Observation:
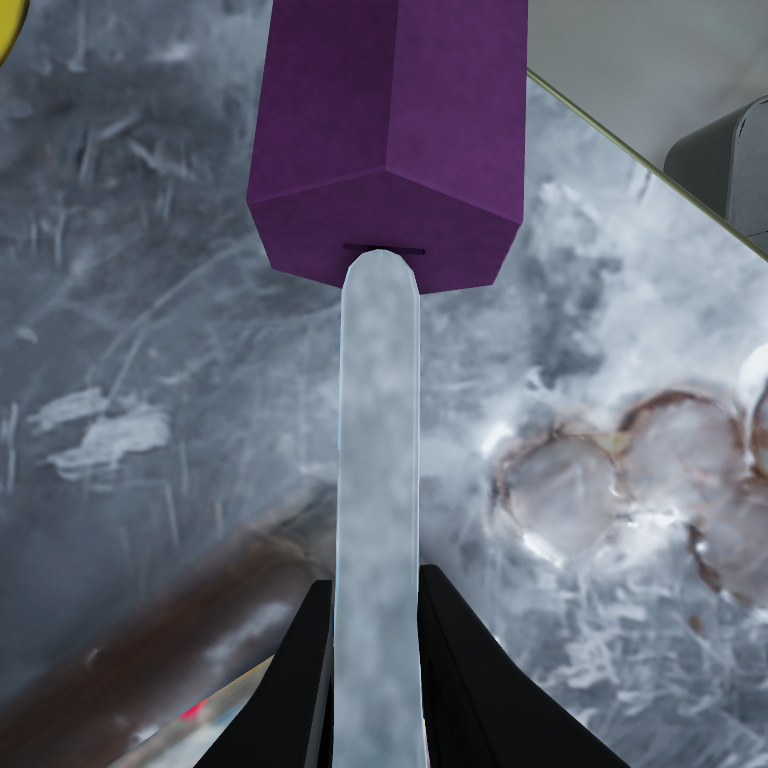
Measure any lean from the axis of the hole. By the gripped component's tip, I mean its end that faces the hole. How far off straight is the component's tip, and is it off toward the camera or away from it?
3.1°, toward the camera

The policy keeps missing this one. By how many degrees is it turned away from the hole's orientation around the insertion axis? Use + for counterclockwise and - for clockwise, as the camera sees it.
-8.2°

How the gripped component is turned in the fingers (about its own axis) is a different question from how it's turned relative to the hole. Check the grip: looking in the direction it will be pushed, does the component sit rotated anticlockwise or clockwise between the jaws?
It sits rotated clockwise between the jaws.

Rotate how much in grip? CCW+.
+6.0°

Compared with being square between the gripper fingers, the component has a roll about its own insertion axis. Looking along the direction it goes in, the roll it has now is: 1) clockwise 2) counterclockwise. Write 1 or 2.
1

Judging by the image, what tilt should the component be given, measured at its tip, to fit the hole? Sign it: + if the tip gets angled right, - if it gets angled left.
3.6°

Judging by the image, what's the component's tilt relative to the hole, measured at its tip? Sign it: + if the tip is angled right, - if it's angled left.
-3.6°

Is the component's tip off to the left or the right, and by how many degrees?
The left, 3.6°
